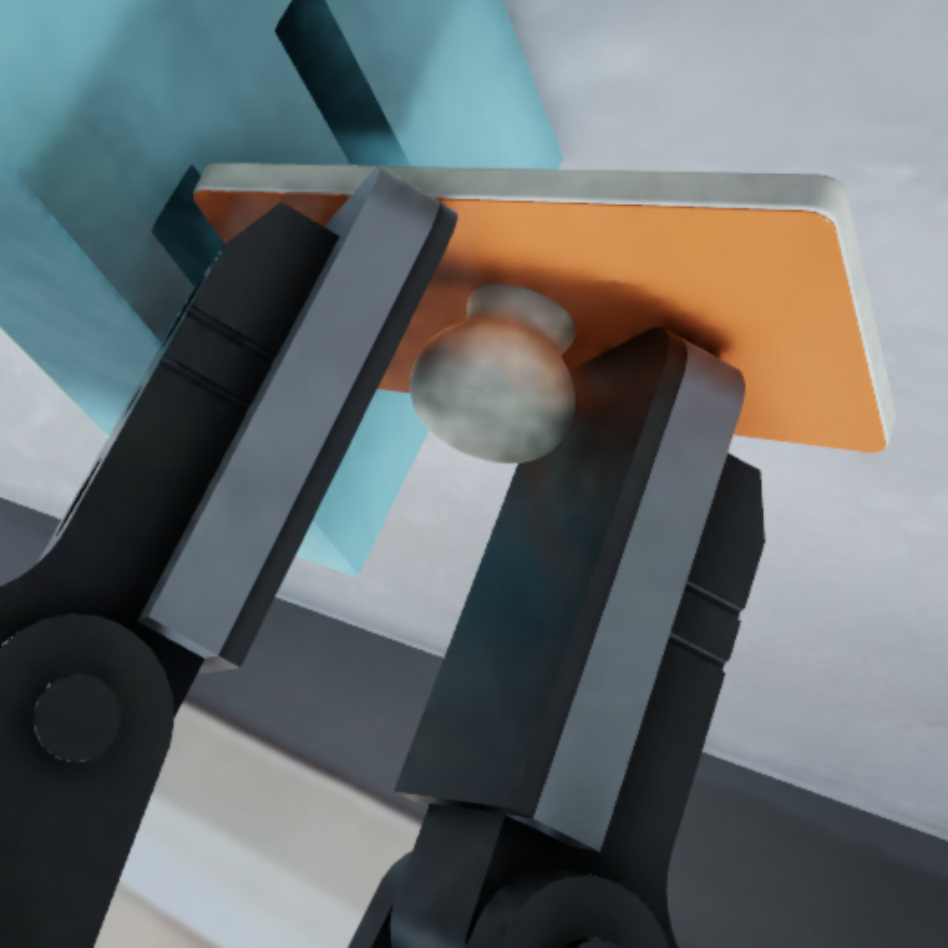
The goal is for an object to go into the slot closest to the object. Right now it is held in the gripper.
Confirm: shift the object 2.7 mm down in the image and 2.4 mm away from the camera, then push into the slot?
No. Tilt the object's tail end 6° down in the image, pivoting on its leading end. Then make that move, and slide it straight in.
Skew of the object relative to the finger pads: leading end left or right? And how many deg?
Left, 43°
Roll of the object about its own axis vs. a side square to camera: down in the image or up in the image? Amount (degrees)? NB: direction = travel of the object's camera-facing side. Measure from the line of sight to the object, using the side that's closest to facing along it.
Up, 34°
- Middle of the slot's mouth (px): [252, 305]
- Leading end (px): [267, 280]
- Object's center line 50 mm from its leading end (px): [823, 325]
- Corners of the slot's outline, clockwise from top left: [191, 162], [334, 367], [303, 426], [150, 230]
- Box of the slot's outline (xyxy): [150, 162, 334, 426]
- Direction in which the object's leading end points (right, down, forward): [-0.81, -0.09, 0.58]
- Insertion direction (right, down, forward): [-0.79, -0.19, 0.58]
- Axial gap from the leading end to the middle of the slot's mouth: 2.9 mm
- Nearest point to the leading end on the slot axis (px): [276, 311]
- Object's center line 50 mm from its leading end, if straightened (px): [810, 397]
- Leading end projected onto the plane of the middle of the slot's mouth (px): [243, 275]
